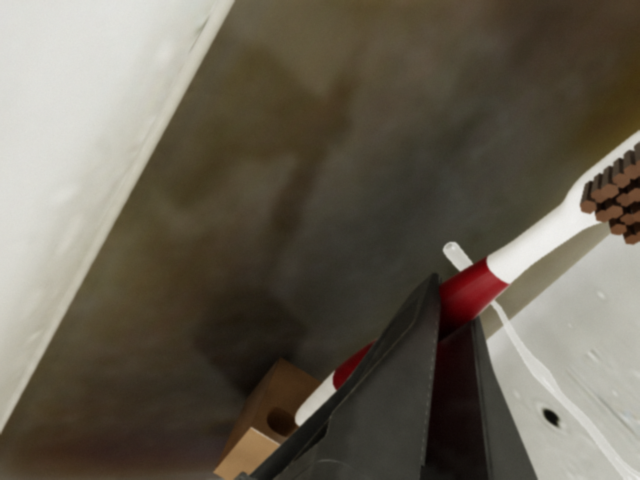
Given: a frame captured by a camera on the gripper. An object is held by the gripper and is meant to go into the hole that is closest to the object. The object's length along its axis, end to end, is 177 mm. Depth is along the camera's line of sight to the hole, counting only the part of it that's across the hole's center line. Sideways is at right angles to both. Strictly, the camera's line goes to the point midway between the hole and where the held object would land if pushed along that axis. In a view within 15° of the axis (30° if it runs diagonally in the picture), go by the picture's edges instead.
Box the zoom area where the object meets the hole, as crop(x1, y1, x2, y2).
crop(240, 370, 340, 470)
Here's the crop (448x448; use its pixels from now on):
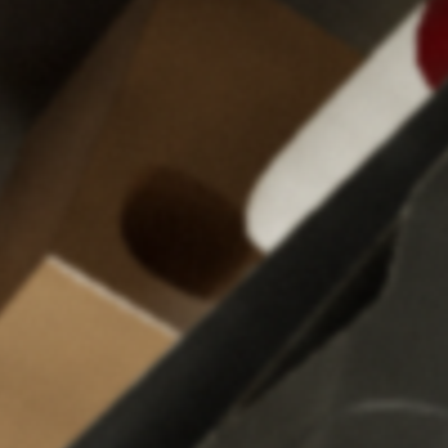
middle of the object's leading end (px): [262, 233]
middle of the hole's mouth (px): [186, 232]
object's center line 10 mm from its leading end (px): [316, 192]
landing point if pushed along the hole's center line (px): [232, 266]
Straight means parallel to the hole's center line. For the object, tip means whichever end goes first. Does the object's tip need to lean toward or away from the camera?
It needs to lean toward the camera.
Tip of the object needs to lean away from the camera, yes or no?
No
